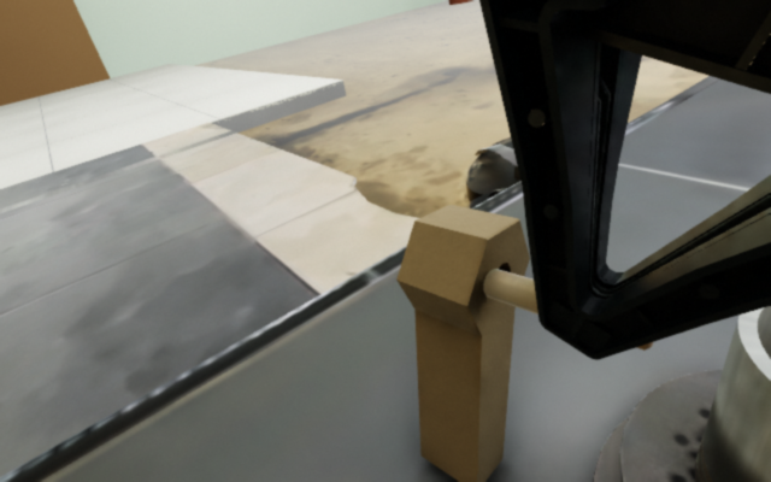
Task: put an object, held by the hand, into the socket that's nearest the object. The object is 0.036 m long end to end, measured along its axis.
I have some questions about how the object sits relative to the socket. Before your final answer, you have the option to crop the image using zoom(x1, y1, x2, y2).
zoom(440, 220, 570, 350)
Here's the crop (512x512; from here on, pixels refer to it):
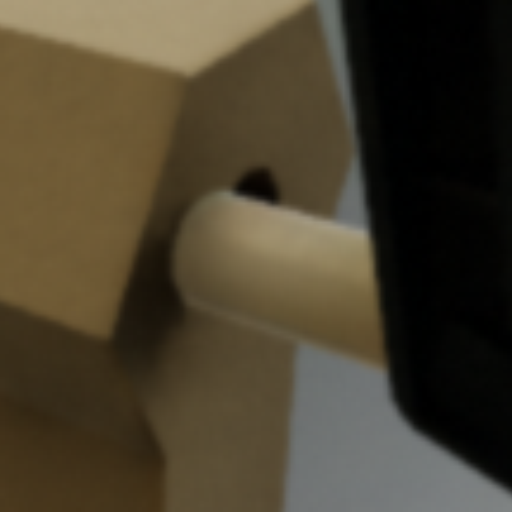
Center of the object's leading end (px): (195,244)
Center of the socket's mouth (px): (244,235)
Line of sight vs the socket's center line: 66°

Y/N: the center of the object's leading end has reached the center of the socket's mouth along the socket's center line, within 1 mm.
Yes
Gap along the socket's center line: 0.1 cm
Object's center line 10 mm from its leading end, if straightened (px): (346,293)
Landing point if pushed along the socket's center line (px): (188,242)

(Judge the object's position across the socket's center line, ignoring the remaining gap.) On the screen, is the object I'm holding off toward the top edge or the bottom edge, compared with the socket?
bottom

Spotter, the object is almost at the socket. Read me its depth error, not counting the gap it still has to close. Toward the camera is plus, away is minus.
+8 mm

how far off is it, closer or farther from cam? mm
closer, 8 mm
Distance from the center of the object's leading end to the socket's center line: 0.8 cm
